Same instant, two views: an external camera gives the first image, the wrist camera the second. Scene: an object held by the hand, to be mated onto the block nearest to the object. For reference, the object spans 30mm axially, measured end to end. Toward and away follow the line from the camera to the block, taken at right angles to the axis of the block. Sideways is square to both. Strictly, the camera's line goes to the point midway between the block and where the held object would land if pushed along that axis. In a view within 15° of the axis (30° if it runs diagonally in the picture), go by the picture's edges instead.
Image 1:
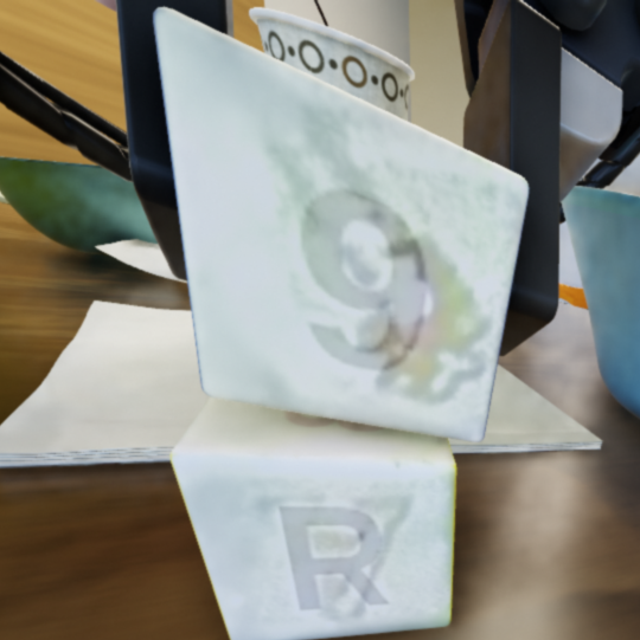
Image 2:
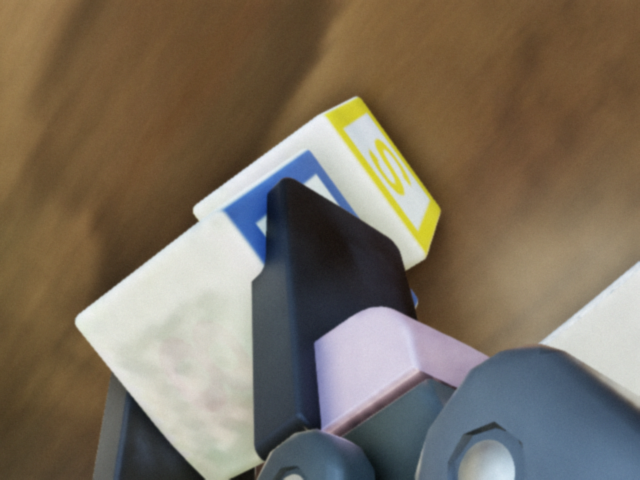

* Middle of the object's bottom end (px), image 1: [363, 388]
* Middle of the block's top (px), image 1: [333, 413]
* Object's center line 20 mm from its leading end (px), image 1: [370, 228]
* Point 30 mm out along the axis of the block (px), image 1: [293, 127]
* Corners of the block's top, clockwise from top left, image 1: [222, 369], [435, 390], [457, 464], [159, 454]
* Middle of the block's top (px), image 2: [304, 233]
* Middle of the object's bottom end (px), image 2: [296, 269]
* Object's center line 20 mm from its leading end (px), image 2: [246, 326]
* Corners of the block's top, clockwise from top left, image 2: [188, 210], [320, 107], [429, 257], [290, 345]
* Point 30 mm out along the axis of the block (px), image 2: [243, 298]
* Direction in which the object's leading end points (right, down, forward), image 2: [0.32, -0.36, 0.88]
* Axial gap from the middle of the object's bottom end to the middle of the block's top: 2.6 mm
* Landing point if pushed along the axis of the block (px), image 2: [300, 264]
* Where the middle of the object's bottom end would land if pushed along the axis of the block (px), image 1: [365, 406]
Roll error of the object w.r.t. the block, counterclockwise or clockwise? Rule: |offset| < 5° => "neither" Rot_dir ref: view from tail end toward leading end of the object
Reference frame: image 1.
neither
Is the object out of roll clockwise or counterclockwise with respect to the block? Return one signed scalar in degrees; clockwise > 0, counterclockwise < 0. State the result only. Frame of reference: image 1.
1
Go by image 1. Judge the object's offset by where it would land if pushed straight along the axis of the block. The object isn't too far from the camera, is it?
Yes, it is.
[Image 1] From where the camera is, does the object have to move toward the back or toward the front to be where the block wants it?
front
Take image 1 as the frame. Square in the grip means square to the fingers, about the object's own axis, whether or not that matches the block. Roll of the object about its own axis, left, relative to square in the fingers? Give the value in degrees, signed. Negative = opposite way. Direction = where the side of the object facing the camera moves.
8
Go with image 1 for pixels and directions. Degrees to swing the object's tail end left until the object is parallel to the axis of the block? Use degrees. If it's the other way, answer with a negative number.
7
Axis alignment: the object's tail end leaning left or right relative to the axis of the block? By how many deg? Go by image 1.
7° right
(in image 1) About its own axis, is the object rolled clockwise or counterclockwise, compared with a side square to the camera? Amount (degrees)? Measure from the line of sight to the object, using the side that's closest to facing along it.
0°
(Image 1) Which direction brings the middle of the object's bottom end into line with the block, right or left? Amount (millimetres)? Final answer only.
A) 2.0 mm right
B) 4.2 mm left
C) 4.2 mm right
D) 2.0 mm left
B
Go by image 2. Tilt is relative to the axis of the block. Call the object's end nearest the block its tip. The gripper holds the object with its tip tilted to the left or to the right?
The tip is tilted to the right.
